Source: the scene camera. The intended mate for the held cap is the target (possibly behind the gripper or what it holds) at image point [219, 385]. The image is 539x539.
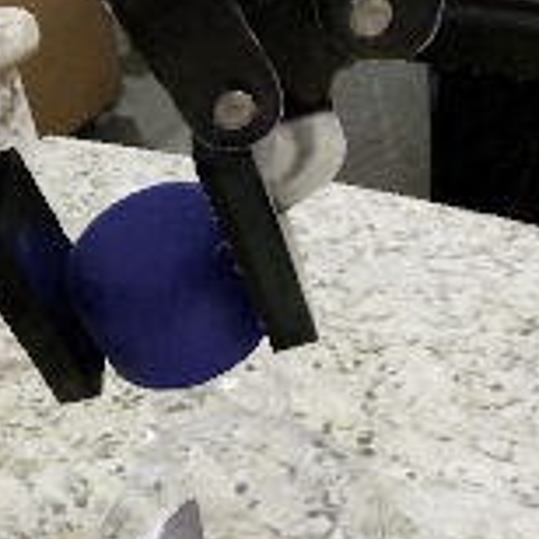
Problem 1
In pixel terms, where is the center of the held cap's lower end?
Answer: [189, 318]
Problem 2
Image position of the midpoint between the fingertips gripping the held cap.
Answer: [186, 335]
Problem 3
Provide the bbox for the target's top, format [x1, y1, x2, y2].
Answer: [150, 337, 290, 438]
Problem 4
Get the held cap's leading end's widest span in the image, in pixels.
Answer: 183
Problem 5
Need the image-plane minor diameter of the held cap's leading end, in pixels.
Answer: 123
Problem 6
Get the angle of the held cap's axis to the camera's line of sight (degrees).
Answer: 48
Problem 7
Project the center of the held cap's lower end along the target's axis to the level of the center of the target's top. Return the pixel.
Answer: [199, 377]
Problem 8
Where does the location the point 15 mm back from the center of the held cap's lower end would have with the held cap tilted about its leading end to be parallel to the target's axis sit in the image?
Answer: [176, 246]
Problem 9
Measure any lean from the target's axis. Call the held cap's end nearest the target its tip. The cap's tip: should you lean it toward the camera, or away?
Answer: toward
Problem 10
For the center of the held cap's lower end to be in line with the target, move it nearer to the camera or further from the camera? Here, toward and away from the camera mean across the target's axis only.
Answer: Nearer
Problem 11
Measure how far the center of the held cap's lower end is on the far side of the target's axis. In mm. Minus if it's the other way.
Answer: 2.9
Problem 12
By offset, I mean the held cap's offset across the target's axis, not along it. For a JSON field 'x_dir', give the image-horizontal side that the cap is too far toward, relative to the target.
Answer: left
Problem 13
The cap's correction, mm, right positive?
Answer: 3.5 mm
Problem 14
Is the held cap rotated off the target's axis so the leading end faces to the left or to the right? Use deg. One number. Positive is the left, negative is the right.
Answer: -13
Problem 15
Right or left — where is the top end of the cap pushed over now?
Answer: It is pushed over to the left.
